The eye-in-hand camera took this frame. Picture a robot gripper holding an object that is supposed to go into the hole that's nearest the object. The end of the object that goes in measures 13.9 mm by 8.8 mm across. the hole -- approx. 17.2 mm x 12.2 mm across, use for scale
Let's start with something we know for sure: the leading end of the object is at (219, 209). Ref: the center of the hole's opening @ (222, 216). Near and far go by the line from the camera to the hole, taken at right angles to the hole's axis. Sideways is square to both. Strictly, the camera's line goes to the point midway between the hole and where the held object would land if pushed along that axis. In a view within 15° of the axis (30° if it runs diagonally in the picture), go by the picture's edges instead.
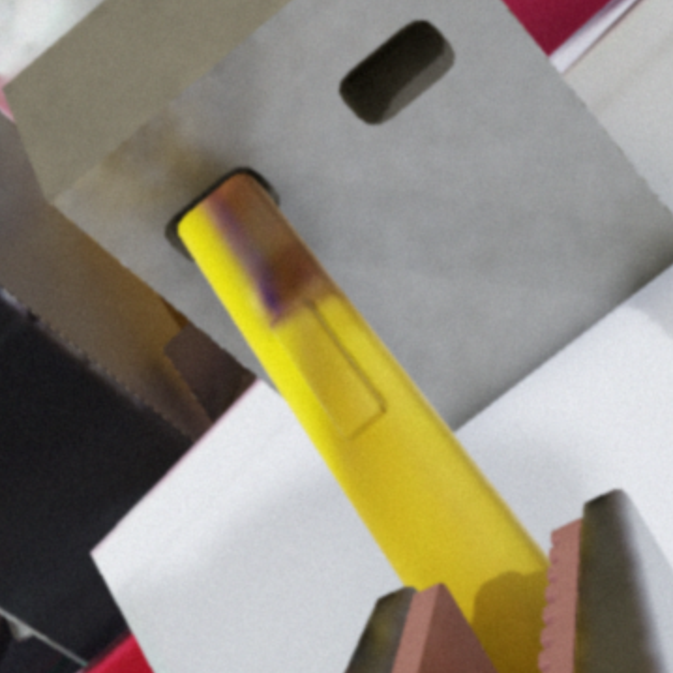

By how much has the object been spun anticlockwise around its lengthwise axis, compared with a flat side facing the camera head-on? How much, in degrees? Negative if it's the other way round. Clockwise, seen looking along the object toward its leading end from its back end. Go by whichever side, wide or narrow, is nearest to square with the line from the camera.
6
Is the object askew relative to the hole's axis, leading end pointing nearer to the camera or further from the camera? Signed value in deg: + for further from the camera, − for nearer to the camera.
7
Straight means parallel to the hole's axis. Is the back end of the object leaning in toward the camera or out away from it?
toward
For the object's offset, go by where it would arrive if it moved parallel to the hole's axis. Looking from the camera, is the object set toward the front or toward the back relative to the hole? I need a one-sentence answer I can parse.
It is set toward the front.
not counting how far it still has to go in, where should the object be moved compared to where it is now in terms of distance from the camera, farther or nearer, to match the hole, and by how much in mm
farther, 3.8 mm
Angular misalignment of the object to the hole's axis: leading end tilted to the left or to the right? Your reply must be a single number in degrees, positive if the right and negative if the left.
-4
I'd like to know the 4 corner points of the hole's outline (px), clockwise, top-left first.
(155, 231), (243, 158), (289, 202), (202, 272)
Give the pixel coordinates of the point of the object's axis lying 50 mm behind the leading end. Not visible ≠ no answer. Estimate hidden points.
(354, 400)
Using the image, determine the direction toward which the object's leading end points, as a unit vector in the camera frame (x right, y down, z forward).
[-0.28, -0.39, 0.88]
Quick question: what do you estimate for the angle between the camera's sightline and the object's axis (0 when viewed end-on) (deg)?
34°
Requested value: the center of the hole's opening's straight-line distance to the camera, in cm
25.0 cm
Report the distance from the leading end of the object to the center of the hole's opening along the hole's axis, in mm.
2.6 mm
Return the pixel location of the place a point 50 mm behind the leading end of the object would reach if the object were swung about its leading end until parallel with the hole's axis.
(347, 447)
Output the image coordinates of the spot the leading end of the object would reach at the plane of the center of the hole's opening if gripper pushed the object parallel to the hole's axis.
(214, 199)
